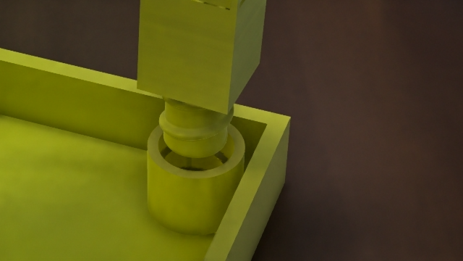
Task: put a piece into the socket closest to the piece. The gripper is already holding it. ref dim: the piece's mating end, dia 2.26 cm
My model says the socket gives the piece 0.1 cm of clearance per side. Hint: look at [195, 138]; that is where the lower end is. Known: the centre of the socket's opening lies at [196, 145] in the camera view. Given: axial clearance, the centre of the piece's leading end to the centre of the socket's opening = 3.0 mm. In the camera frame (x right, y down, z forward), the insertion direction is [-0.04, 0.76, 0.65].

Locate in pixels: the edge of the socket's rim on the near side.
[195, 171]

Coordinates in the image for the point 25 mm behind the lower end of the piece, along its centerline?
[199, 76]

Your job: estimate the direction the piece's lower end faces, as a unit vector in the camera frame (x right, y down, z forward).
[-0.08, 0.78, 0.62]

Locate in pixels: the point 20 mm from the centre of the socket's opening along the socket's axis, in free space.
[197, 97]

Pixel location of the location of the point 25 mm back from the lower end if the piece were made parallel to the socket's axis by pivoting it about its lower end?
[196, 78]

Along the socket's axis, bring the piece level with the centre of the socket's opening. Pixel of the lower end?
[194, 145]

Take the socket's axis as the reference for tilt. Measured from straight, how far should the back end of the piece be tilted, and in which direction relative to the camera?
2°, toward the camera

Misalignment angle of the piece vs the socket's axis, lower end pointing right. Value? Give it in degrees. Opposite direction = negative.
-2

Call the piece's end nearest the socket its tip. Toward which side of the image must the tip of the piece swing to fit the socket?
Right

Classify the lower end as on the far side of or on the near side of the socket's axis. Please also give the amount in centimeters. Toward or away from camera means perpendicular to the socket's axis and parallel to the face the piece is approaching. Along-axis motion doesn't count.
0.03 cm to the near side
